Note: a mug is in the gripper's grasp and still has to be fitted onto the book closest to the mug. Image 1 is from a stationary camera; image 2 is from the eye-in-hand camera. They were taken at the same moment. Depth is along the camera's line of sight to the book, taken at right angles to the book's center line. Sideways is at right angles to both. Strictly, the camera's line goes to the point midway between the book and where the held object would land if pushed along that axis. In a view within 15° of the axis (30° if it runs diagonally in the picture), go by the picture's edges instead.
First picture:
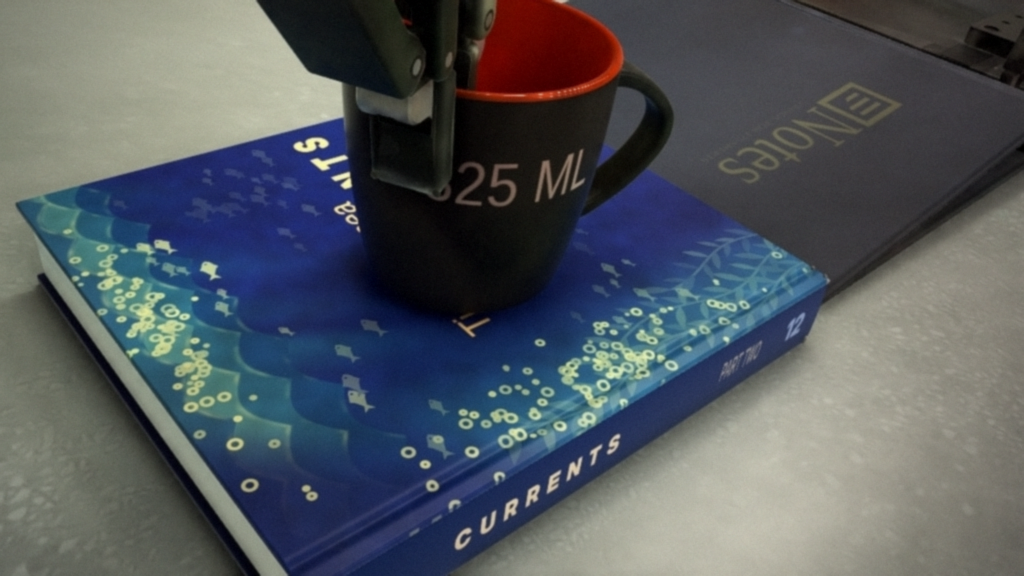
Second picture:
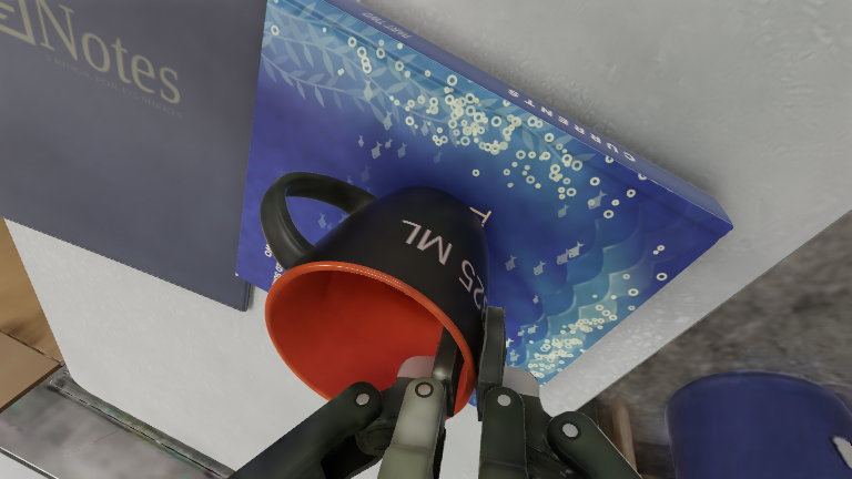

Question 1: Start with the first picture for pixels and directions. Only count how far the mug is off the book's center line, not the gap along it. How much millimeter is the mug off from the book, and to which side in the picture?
11.8 mm to the right
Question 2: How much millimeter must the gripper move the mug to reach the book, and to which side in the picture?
11.8 mm to the left
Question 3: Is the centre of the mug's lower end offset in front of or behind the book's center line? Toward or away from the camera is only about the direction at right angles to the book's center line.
in front
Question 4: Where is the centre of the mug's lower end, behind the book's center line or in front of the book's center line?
in front
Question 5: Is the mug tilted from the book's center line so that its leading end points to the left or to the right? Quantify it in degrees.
1 deg left
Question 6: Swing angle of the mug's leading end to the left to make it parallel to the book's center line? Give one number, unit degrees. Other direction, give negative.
-1
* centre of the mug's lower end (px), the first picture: [462, 253]
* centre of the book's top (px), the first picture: [432, 239]
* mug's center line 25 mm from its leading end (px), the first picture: [468, 196]
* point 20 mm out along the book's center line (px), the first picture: [434, 195]
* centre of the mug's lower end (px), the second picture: [426, 241]
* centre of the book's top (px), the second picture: [416, 258]
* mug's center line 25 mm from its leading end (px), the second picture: [412, 267]
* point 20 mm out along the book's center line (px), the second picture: [405, 278]
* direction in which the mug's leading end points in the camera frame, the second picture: [0.29, -0.52, 0.80]
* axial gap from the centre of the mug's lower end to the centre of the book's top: 4.6 mm
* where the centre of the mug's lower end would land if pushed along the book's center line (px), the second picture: [428, 237]
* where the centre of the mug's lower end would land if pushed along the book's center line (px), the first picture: [461, 263]
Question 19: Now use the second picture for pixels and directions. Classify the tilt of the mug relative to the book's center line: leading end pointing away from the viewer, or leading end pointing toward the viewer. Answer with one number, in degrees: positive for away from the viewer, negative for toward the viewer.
1
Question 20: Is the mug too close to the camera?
Yes.
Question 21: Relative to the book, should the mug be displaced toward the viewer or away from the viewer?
Away from the viewer
